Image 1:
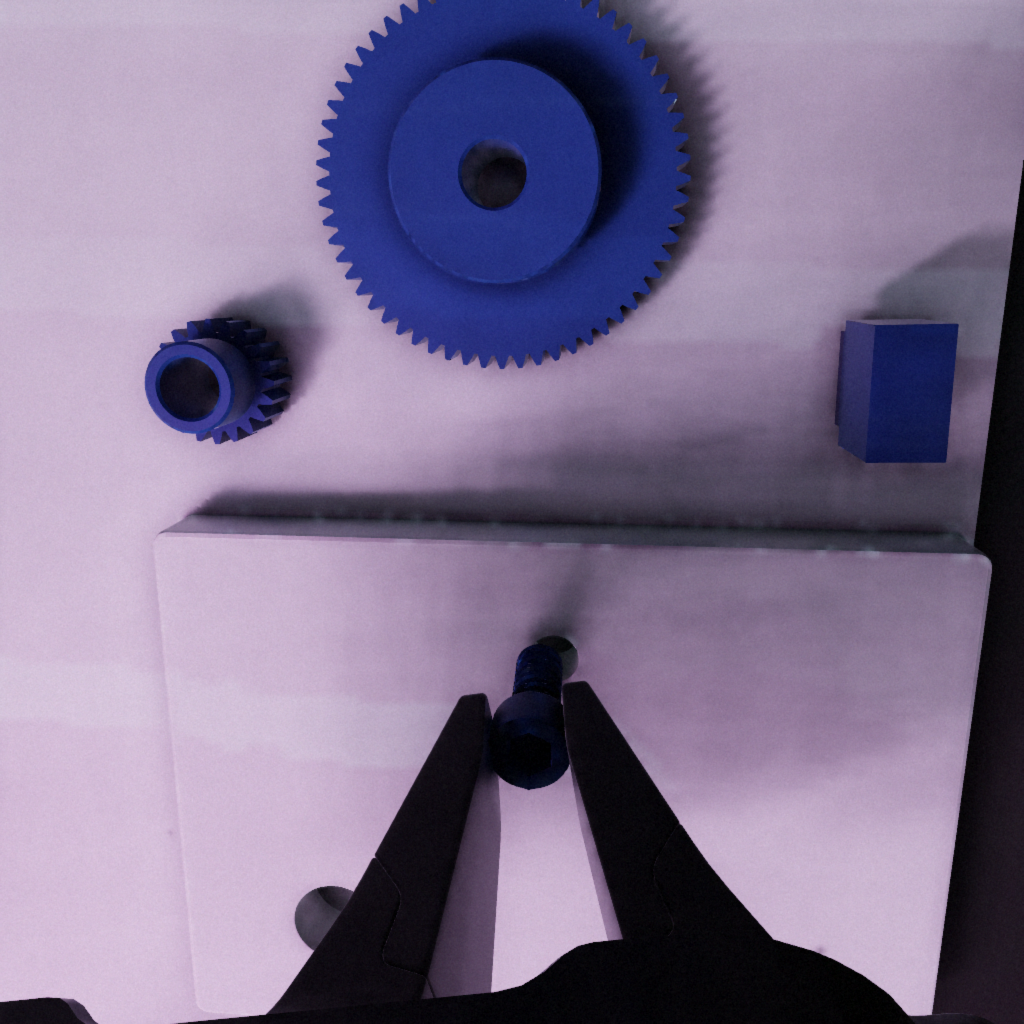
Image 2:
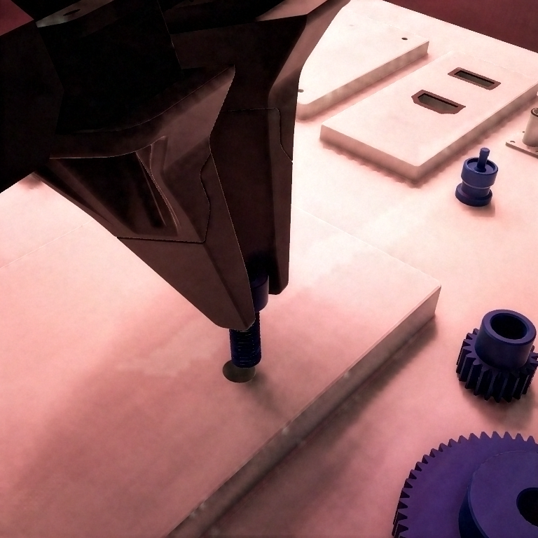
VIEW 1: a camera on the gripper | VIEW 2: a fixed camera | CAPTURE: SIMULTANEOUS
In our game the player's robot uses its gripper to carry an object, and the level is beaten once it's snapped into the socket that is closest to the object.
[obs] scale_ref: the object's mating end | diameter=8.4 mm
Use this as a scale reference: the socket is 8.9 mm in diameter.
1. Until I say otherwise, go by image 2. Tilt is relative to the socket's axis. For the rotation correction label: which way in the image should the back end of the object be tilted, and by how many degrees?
Right, 4°
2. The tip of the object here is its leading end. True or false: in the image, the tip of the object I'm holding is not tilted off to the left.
True
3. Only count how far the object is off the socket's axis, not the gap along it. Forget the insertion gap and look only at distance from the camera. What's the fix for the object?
Move it toward the camera.
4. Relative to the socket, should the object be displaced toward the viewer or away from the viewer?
Toward the viewer
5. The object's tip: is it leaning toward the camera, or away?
toward
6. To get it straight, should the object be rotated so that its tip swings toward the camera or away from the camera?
Away from the camera
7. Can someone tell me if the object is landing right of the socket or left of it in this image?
It's landing right of it.
